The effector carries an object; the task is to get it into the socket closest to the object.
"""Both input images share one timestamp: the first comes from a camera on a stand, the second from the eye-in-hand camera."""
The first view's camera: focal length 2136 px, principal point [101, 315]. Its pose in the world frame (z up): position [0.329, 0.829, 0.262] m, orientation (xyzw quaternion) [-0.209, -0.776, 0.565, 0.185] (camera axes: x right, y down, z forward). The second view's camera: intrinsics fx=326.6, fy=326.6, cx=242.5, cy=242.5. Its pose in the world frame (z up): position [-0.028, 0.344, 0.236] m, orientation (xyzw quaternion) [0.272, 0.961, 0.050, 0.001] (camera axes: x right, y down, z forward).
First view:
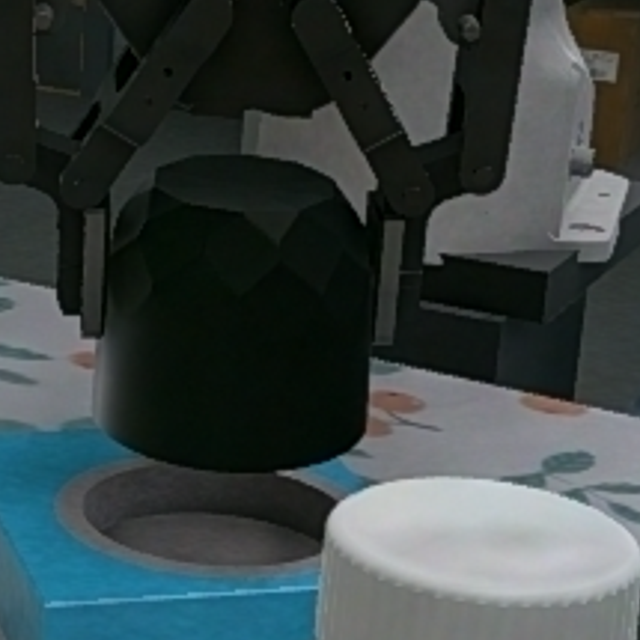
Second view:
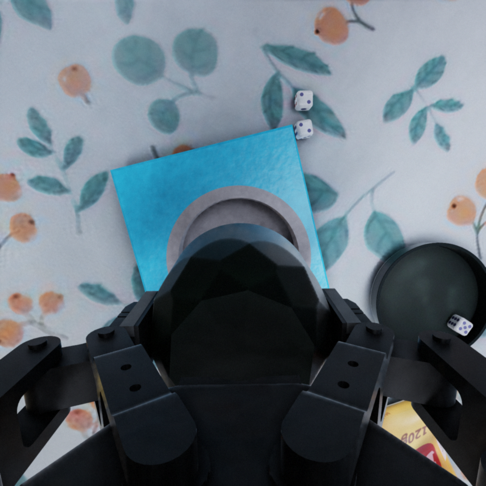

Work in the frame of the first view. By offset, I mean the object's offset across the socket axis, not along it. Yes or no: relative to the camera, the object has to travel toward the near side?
No
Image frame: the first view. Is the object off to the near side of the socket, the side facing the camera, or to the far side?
near
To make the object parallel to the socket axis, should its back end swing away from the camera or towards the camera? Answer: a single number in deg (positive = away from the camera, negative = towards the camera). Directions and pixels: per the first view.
5
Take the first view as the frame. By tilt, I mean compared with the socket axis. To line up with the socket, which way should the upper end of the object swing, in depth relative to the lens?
Away from the lens
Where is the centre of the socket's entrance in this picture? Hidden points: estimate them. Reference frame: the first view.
[215, 511]
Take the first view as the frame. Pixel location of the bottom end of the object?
[228, 412]
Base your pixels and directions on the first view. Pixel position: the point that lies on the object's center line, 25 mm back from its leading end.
[234, 328]
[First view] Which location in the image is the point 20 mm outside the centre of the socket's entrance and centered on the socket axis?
[220, 446]
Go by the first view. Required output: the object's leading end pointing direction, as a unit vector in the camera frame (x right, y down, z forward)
[-0.04, 0.93, 0.37]
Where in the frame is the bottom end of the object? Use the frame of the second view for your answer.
[240, 294]
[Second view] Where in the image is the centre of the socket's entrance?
[239, 258]
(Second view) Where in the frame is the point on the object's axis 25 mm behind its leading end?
[240, 312]
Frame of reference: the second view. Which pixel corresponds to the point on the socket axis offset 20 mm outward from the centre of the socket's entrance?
[239, 263]
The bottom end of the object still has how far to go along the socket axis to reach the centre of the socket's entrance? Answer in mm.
35 mm
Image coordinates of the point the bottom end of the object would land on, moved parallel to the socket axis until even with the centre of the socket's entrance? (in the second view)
[239, 280]
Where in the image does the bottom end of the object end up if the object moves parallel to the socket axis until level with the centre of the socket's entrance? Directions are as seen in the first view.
[220, 530]
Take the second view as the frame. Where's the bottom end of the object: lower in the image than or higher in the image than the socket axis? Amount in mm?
14 mm lower
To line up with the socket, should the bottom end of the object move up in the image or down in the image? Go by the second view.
up
